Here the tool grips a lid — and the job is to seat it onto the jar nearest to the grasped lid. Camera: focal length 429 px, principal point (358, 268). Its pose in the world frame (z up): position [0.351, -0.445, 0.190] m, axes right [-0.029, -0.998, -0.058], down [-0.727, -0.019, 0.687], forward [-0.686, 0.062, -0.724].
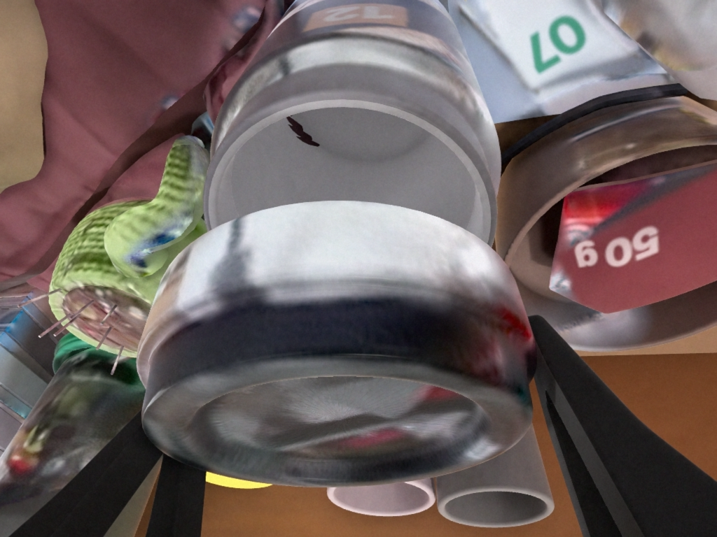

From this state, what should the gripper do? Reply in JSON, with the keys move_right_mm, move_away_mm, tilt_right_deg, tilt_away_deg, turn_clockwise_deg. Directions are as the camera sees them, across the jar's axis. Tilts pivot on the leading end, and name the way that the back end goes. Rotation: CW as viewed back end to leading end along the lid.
{"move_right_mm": -0.8, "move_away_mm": -8.0, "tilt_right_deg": -5, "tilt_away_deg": -6, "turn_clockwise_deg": 0}

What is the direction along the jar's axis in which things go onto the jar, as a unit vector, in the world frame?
[0.00, 0.00, -1.00]

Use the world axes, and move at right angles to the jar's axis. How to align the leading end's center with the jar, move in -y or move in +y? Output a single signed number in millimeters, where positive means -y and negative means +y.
0.2

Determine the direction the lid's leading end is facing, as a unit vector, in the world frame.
[0.12, 0.08, -0.99]

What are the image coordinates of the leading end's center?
(340, 327)

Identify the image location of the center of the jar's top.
(348, 237)

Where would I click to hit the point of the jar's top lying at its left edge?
(202, 219)

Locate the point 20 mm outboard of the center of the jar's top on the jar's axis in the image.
(342, 288)

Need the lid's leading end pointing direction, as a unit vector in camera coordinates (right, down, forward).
[-0.03, -0.77, 0.64]

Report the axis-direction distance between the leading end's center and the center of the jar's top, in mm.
25.8

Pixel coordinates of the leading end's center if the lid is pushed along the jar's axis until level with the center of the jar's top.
(348, 258)
